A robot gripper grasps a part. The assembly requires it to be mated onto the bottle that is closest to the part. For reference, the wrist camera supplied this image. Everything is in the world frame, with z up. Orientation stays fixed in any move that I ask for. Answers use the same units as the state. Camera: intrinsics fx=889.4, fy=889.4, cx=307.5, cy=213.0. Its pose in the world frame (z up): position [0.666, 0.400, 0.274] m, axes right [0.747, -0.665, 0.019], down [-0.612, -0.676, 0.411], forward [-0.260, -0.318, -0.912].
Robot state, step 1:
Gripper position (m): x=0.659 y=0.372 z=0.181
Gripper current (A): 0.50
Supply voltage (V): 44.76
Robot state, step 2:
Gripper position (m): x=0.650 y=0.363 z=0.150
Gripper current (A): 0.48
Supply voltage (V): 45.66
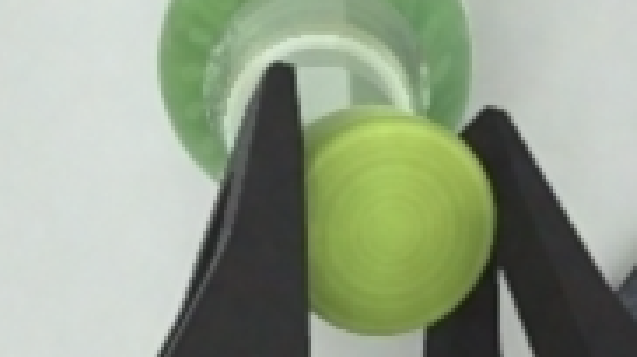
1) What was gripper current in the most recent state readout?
0.48 A
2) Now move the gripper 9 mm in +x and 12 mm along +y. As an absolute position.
x=0.659 y=0.375 z=0.150
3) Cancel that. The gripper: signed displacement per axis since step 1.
x=-0.009 y=-0.009 z=-0.031
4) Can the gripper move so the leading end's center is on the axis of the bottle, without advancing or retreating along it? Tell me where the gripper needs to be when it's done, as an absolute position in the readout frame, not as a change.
x=0.649 y=0.371 z=0.150
